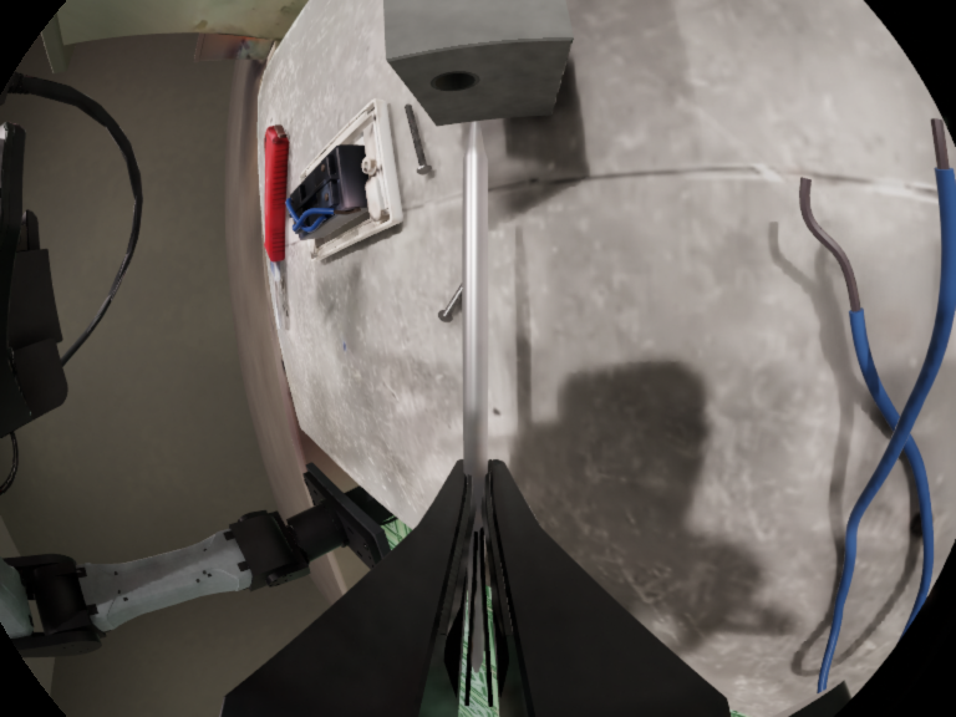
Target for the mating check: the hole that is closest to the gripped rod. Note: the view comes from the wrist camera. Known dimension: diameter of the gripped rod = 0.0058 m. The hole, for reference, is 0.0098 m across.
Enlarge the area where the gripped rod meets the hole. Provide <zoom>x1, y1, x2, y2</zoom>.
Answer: <zoom>360, 60, 550, 250</zoom>
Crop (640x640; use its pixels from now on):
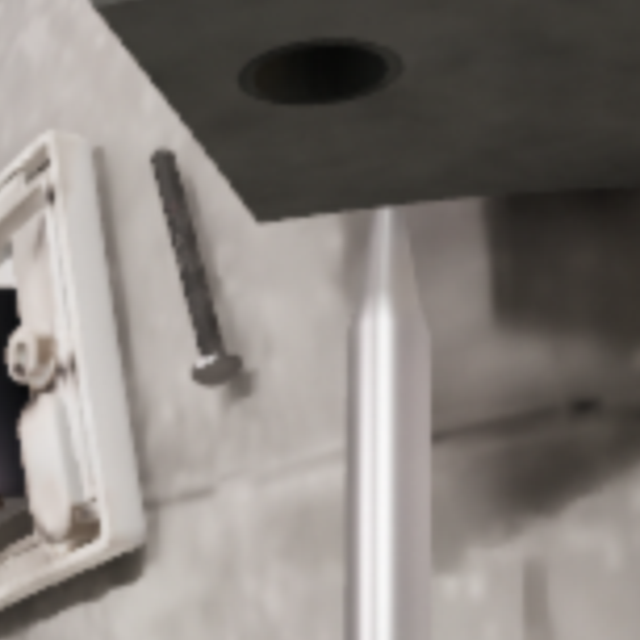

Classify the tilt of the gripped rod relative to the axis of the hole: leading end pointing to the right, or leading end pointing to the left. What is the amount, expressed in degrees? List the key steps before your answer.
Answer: Leading end at [388, 215]
20 mm back along its center line: [388, 470]
If it were straight, that would be at [415, 478]
The difference has a component of 26.8 px to the left
At about 14.53 px/mm, that's 26.8 / 14.53 = 1.8 mm
Its rear end leans asin(1.8 / 20) = 5° that way, so its leading end points to the right
Answer: right, 5 deg

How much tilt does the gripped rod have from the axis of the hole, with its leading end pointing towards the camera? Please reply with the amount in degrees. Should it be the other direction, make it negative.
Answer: -10

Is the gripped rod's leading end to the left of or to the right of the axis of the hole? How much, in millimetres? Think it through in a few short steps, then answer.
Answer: Leading end at [388, 215], hole at [320, 73]
Gap along the axis ≈ 12.2 mm
Pushed straight in, it lands at [372, 69]
Its miss has a component of 51.6 px to the right
Scale that way ≈ 13.86 px/mm
Offset = 51.6 / 13.86 = 3.7 mm
Answer: right, 3.7 mm

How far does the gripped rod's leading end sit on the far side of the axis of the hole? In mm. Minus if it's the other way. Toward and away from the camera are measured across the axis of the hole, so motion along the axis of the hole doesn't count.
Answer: 0.2

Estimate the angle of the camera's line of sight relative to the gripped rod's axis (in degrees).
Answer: 61 deg

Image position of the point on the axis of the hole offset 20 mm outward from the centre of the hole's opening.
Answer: [345, 319]

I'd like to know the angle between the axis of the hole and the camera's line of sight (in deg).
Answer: 65 deg

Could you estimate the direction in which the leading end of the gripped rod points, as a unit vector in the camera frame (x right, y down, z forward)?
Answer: [0.00, -0.99, -0.13]

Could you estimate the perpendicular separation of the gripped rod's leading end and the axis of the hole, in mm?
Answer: 3.7 mm
